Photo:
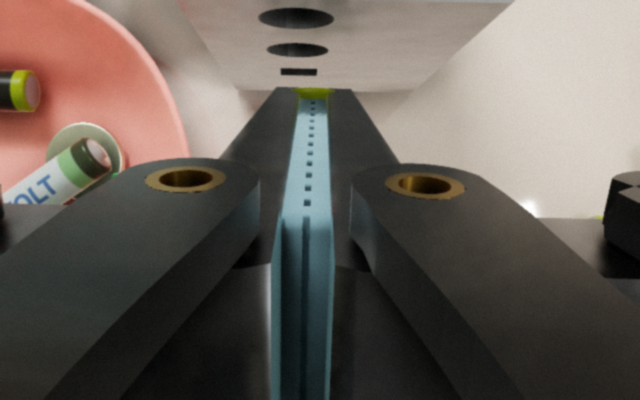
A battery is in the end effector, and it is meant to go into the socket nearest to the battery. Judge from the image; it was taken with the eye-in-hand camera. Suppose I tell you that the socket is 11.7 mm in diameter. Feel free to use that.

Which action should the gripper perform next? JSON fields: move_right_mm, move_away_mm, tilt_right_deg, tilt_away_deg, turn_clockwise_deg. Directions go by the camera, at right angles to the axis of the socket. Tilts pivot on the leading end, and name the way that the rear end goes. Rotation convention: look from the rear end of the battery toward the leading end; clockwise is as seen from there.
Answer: {"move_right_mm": -2.9, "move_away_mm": 3.6, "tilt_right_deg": 0, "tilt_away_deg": 1, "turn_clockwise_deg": 0}
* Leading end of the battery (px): (312, 91)
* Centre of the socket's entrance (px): (297, 50)
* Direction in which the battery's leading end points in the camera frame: [0.01, -1.00, 0.00]
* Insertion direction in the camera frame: [0.01, -1.00, -0.02]
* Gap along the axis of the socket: 8.3 mm
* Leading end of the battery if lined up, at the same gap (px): (297, 94)
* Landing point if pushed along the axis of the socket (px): (313, 46)
